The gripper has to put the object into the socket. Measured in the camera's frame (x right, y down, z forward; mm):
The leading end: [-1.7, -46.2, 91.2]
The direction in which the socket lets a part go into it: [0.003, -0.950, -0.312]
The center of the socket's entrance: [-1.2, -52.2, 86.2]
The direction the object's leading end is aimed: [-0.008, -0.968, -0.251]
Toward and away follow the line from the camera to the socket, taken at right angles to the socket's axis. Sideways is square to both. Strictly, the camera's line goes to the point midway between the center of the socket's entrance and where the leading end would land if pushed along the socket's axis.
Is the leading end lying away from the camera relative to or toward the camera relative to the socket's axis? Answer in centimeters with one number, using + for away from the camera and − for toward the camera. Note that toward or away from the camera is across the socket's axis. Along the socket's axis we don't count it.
0.28
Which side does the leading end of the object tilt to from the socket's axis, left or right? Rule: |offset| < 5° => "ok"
ok
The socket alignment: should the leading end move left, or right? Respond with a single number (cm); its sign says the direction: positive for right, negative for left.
0.04
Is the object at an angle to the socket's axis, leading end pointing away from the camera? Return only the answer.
Yes
